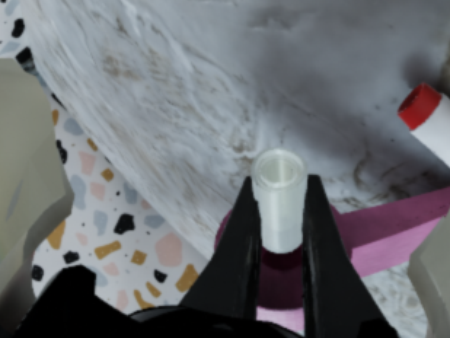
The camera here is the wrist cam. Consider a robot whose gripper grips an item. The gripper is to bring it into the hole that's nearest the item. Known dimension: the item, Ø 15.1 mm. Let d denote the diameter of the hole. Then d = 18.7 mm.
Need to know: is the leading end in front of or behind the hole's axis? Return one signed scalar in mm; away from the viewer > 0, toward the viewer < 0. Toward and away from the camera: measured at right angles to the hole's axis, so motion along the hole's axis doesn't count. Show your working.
Leading end at [281, 233], hole at [282, 245]
Gap along the axis ≈ 7.2 mm
Pushed straight in, it lands at [282, 241]
Its miss has a component of 4.1 px away from the viewer
Scale that way ≈ 2.62 px/mm
Offset = 4.1 / 2.62 = 1.6 mm
Answer: 1.6

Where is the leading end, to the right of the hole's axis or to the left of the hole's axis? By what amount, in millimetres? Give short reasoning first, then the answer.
Leading end at [281, 233], hole at [282, 245]
Gap along the axis ≈ 7.2 mm
Pushed straight in, it lands at [282, 241]
Its miss has a component of 0.4 px to the left
Scale that way ≈ 2.94 px/mm
Offset = 0.4 / 2.94 = 0.1 mm
Answer: Left, 0.1 mm

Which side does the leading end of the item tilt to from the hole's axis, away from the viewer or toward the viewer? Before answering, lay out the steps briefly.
If it were straight, the item would be seen about 23° from end-on
It's seen about 28° from end-on
Its tail end leans 28 - 23 = 5° away from the viewer, so its leading end points toward the viewer
Answer: Toward
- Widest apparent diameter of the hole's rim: 55 px
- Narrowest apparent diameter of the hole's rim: 49 px
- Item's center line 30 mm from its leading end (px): [279, 181]
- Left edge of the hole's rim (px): [255, 247]
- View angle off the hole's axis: 22°
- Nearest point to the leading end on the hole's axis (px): [282, 237]
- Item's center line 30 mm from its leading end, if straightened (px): [276, 189]
